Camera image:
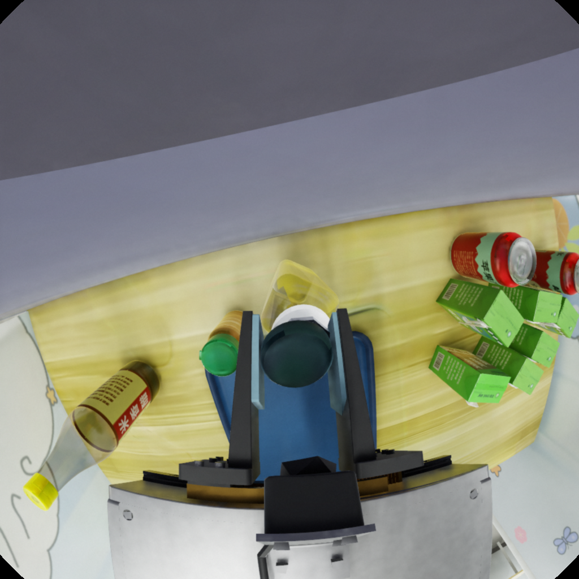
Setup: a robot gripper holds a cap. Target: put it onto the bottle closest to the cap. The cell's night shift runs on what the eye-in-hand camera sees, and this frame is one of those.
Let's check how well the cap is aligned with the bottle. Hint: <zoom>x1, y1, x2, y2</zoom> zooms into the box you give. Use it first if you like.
<zoom>240, 290, 380, 430</zoom>
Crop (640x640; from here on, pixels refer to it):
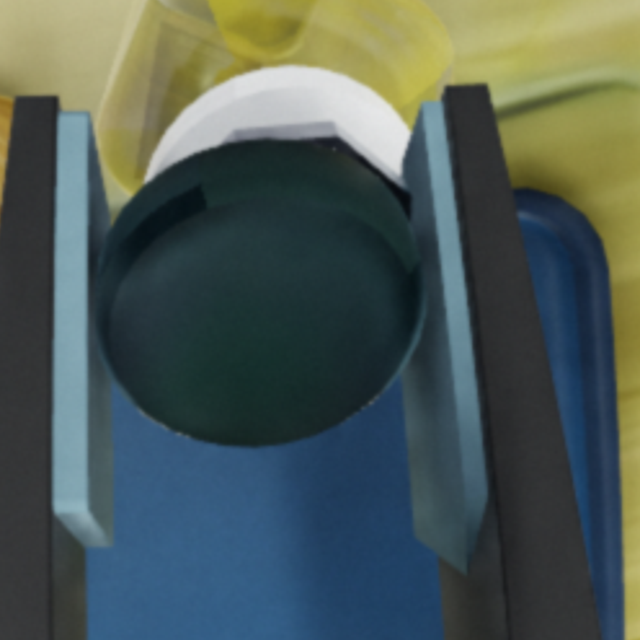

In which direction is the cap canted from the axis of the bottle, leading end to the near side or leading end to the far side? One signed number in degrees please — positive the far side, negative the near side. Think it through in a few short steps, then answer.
Leading end at [257, 280]
10 mm back along its center line: [263, 336]
If it were straight, that would be at [261, 322]
The difference has a component of 14.7 px to the far side
At about 9.72 px/mm, that's 14.7 / 9.72 = 1.5 mm
Its tail end leans asin(1.5 / 10) = 9° that way, so its leading end points to the near side
Final answer: -9

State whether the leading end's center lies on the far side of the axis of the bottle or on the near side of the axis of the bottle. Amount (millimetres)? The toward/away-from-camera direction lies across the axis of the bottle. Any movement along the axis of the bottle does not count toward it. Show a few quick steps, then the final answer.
Leading end at [257, 280], bottle at [295, 256]
Gap along the axis ≈ 4.2 mm
Pushed straight on, it lands at [255, 264]
Its miss has a component of 1.7 px to the far side
Scale that way ≈ 8.98 px/mm
Offset = 1.7 / 8.98 = 0.2 mm
Final answer: Far side, 0.2 mm

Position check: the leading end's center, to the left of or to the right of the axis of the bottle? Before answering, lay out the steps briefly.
Leading end at [257, 280], bottle at [295, 256]
Gap along the axis ≈ 4.2 mm
Pushed straight on, it lands at [255, 264]
Its miss has a component of 40.6 px left
Scale that way ≈ 9.74 px/mm
Offset = 40.6 / 9.74 = 4.2 mm
Final answer: Left
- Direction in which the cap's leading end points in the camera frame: [-0.04, -0.32, 0.95]
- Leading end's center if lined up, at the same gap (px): [298, 272]
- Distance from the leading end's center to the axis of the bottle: 4.2 mm
